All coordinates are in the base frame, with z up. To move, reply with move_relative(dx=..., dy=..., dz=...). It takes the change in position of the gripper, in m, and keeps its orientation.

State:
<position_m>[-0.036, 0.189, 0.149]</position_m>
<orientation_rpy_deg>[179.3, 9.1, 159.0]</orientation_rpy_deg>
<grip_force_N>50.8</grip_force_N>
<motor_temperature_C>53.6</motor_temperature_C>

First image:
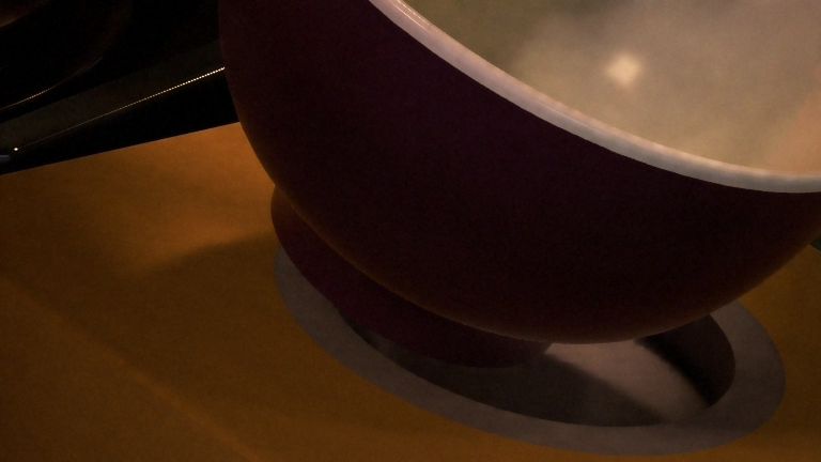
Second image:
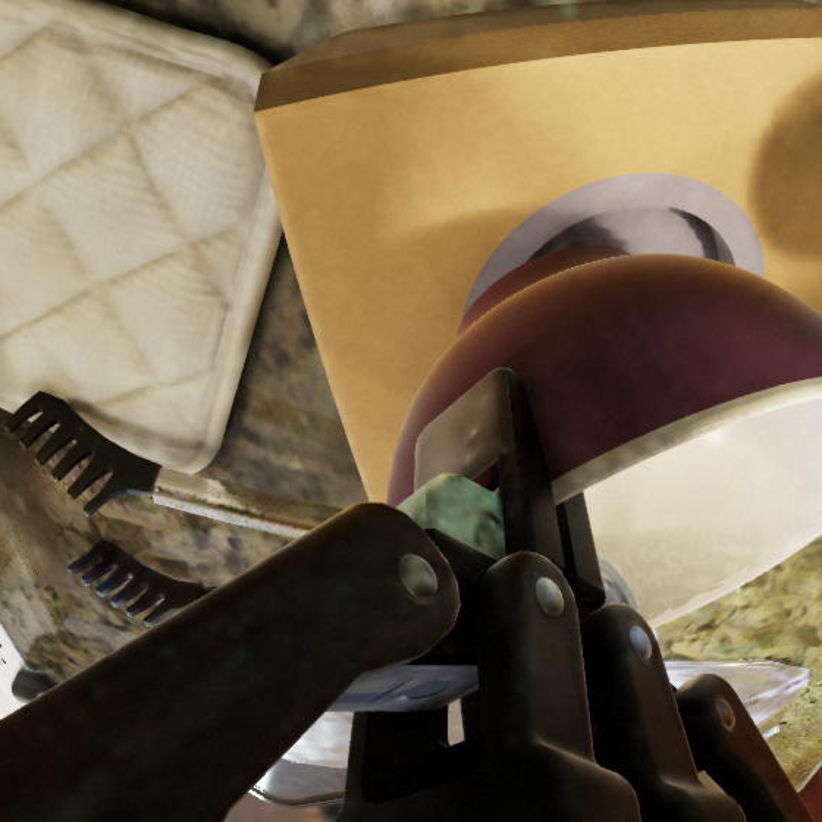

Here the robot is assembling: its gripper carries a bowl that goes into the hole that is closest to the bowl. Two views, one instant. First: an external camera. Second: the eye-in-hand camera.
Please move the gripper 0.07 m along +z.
move_relative(dx=0.000, dy=0.000, dz=0.070)
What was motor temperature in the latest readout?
53.6 C
